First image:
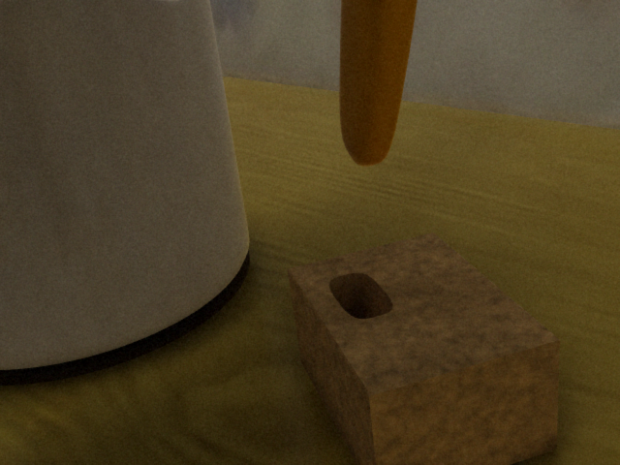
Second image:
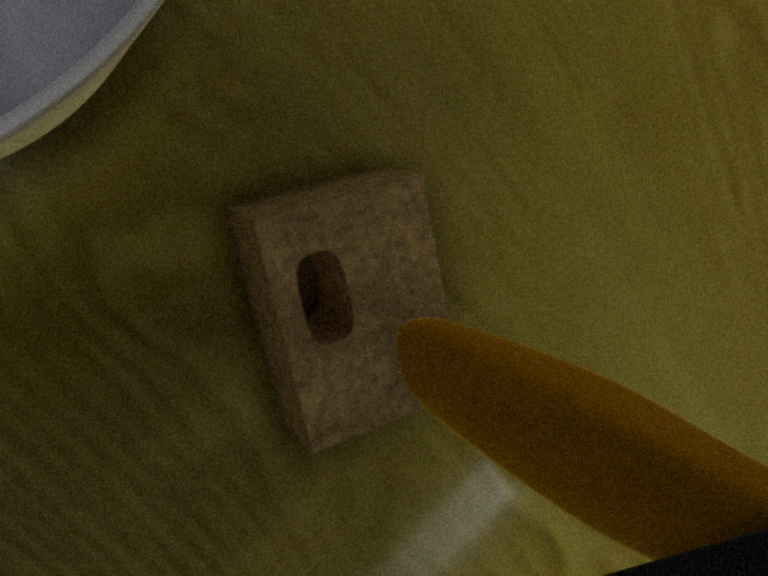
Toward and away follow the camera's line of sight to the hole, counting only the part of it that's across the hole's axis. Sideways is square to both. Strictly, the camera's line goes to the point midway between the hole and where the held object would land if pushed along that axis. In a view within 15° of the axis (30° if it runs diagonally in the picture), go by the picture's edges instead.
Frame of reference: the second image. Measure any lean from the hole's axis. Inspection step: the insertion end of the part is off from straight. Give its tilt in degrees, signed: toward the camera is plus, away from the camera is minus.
10°
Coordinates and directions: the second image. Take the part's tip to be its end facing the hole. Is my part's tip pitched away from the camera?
No.
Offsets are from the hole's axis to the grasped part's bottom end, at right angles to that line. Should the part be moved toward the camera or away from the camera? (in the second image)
toward the camera
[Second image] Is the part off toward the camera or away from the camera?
away from the camera
